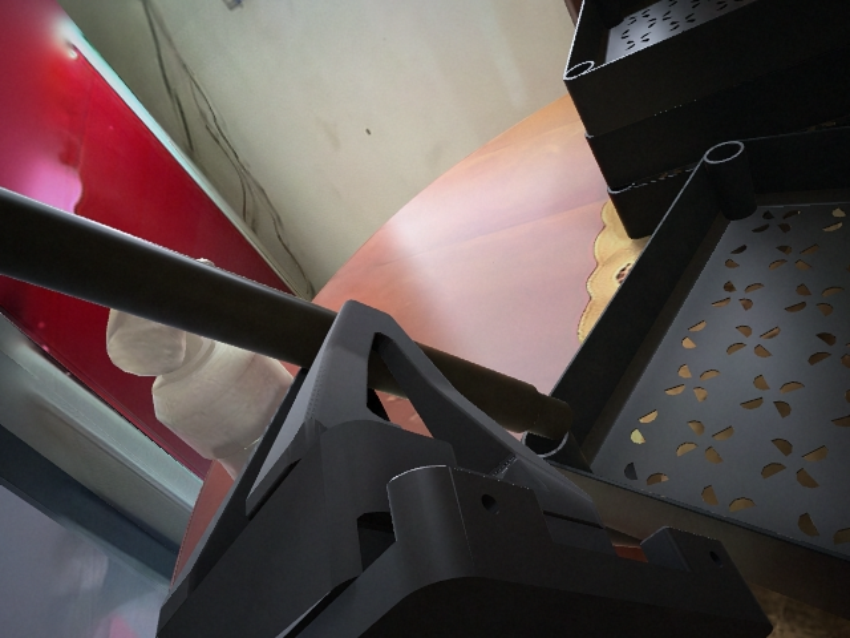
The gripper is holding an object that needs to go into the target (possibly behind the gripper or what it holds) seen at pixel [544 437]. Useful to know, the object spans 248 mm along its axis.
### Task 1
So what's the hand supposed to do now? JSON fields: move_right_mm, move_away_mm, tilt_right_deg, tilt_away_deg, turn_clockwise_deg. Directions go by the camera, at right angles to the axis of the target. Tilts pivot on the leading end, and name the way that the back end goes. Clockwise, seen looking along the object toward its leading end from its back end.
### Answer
{"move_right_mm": -7.0, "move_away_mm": 0.0, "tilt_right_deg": 28, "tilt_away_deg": 8, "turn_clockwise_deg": 0}
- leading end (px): [558, 420]
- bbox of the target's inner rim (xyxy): [525, 420, 563, 454]
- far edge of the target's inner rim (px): [537, 424]
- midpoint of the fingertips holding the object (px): [349, 332]
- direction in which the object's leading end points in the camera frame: [0.80, 0.32, 0.51]
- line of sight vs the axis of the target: 44°
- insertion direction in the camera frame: [0.49, 0.71, 0.51]
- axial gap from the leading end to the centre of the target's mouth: 4 mm
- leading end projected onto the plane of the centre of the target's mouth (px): [562, 426]
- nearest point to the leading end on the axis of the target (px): [540, 430]
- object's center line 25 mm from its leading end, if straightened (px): [529, 371]
